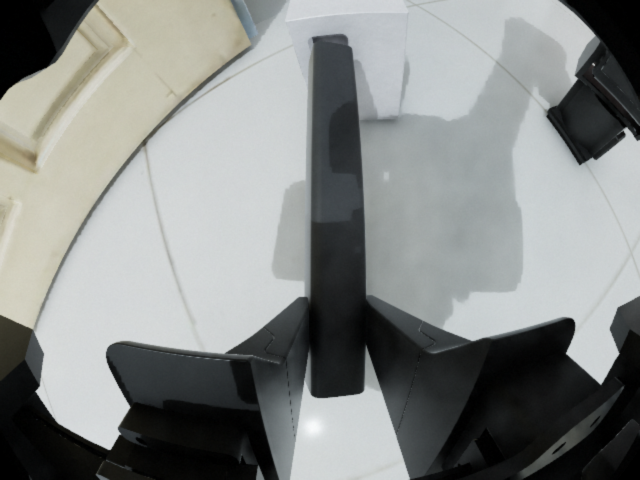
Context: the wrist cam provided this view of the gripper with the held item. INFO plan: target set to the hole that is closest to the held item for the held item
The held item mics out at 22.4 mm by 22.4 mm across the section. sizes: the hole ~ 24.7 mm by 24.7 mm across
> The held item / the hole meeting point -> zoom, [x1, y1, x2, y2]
[220, 0, 430, 210]
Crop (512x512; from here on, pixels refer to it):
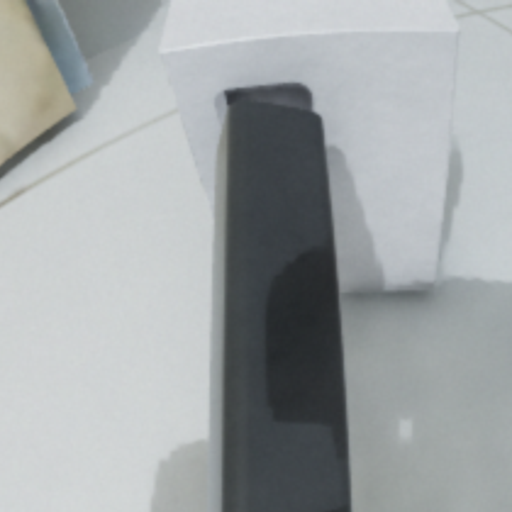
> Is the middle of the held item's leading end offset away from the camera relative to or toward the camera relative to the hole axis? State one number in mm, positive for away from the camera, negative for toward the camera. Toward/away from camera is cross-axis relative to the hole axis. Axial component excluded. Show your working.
Leading end at [267, 136], hole at [267, 121]
Gap along the axis ≈ 15.3 mm
Pushed straight in, it lands at [267, 103]
Its miss has a component of 18.9 px toward the camera
Scale that way ≈ 2.93 px/mm
Offset = 18.9 / 2.93 = 6.5 mm
Final answer: -6.5
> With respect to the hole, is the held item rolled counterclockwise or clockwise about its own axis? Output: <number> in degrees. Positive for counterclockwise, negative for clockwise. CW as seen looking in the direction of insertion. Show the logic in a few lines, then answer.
Across its leading end, its midline runs from [221, 129] to [313, 144]
Matched to the hole, that would run from [221, 141] to [315, 132]
So it's rolled about 21° clockwise
Final answer: -21
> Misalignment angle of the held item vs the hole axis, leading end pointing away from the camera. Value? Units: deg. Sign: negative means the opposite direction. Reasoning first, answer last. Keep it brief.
If it were straight, the held item would be seen about 37° from end-on
It's seen about 41° from end-on
Its rear end leans 41 - 37 = 4° away from the camera, so its leading end points toward the camera
Final answer: -4
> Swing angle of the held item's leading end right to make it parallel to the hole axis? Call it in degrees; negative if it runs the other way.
+1
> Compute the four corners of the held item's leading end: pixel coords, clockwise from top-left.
[230, 95], [327, 112], [300, 173], [213, 161]
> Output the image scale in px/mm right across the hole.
3.9
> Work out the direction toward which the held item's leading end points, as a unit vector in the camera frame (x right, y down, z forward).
[0.00, -0.99, 0.15]
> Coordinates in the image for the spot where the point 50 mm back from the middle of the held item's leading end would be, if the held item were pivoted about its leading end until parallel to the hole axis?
[268, 288]
